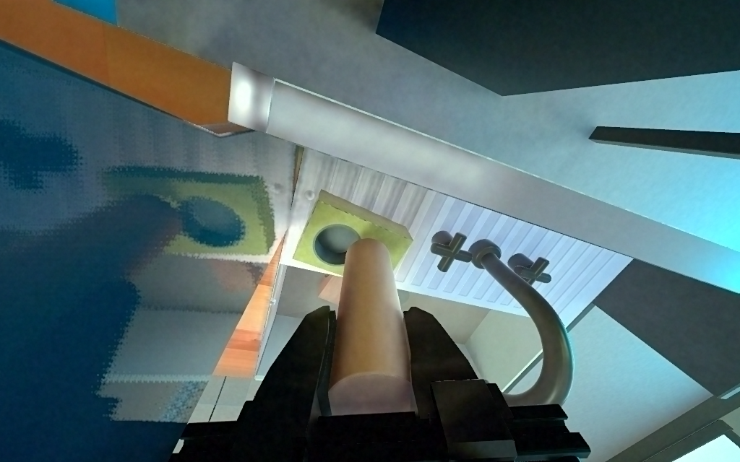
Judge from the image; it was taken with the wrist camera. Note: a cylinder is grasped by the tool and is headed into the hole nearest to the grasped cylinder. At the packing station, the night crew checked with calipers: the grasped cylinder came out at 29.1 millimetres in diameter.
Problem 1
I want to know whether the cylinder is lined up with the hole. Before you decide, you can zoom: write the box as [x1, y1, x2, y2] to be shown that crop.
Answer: [260, 140, 570, 450]
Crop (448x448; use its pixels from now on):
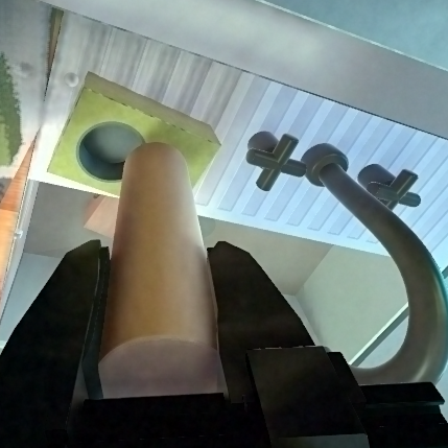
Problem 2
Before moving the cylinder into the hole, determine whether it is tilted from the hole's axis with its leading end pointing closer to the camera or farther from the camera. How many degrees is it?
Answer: farther, 4°
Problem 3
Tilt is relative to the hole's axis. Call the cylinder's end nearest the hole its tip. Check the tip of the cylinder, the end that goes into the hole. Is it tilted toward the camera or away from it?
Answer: Away from it
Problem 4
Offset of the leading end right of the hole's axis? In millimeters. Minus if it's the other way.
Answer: 20.1
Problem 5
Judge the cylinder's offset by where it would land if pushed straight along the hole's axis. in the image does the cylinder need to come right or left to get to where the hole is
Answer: left
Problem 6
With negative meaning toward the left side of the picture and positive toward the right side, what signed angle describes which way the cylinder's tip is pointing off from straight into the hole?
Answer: +4°
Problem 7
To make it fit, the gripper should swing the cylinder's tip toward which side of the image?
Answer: Left
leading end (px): [155, 170]
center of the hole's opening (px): [112, 153]
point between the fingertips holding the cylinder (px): [158, 262]
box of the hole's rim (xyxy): [78, 124, 144, 180]
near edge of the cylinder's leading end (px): [154, 141]
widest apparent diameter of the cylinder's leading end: 64 px
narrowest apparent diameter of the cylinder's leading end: 55 px
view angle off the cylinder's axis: 30°
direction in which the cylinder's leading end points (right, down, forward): [-0.03, -0.40, 0.92]
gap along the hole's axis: 17.9 mm
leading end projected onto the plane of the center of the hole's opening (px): [152, 151]
